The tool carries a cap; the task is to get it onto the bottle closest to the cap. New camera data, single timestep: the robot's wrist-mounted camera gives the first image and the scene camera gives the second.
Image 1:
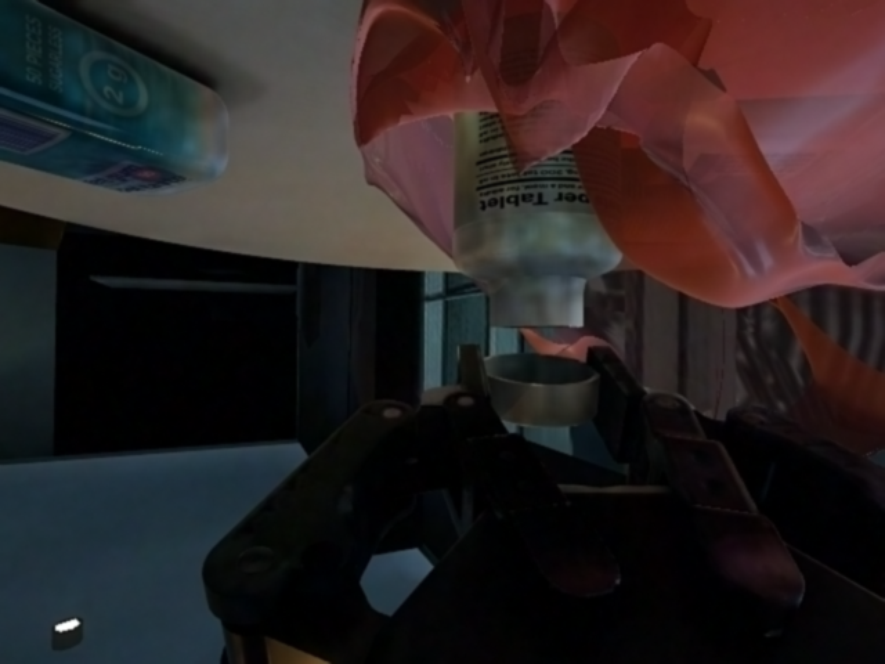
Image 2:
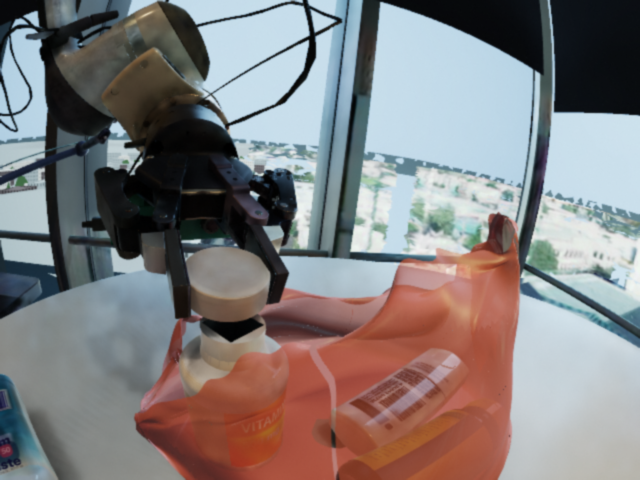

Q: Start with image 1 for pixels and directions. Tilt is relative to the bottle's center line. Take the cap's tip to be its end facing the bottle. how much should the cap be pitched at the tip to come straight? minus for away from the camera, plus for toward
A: -12°
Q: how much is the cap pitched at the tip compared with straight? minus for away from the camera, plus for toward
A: +12°
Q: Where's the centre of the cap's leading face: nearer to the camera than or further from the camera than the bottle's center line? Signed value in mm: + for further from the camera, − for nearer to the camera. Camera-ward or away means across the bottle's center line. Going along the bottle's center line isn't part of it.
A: -7
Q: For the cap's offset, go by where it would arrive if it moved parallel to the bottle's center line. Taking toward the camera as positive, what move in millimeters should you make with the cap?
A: -7 mm
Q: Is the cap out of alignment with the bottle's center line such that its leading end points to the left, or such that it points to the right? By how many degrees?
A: Right, 4°
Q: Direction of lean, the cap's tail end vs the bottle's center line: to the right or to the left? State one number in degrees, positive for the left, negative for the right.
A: +4
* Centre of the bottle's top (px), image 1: (535, 326)
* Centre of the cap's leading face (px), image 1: (536, 367)
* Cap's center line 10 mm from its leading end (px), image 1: (535, 397)
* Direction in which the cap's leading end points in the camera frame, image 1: [0.02, -0.98, -0.20]
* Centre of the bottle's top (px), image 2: (232, 323)
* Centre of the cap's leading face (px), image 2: (225, 292)
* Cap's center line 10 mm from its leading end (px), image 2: (226, 274)
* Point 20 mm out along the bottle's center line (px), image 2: (232, 284)
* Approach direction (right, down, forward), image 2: [-0.12, 0.96, 0.27]
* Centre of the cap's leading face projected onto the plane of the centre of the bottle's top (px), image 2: (225, 316)
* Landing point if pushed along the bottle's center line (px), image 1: (536, 326)
